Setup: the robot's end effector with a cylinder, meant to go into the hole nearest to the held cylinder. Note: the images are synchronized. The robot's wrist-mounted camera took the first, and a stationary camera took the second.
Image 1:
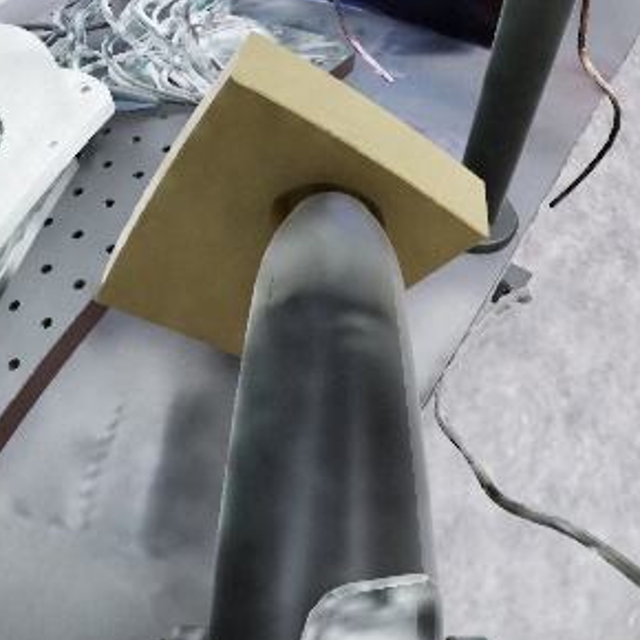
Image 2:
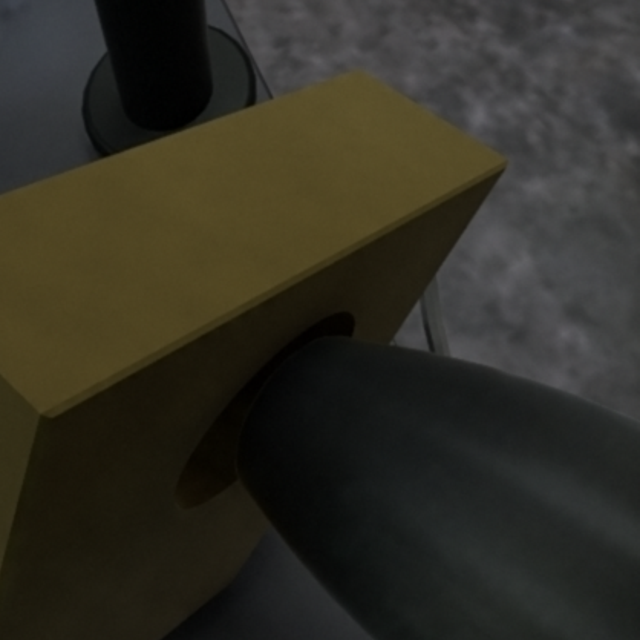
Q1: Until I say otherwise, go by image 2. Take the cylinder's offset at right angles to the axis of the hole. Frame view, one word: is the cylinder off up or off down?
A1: up
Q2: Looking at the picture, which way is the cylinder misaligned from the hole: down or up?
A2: Up
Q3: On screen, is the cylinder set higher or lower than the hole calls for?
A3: higher
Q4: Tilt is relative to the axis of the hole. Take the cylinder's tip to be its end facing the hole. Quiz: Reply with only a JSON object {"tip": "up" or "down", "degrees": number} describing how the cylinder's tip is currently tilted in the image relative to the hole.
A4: {"tip": "down", "degrees": 7}
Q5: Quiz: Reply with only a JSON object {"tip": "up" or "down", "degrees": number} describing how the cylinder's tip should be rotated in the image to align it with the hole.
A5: {"tip": "up", "degrees": 7}
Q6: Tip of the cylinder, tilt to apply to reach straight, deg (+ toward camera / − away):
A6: 13°
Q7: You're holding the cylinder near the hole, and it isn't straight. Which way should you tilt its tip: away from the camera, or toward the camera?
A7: toward
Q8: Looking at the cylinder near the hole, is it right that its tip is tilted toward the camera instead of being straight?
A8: No
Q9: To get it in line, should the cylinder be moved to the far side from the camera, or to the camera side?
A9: To the far side from the camera, 4 mm.
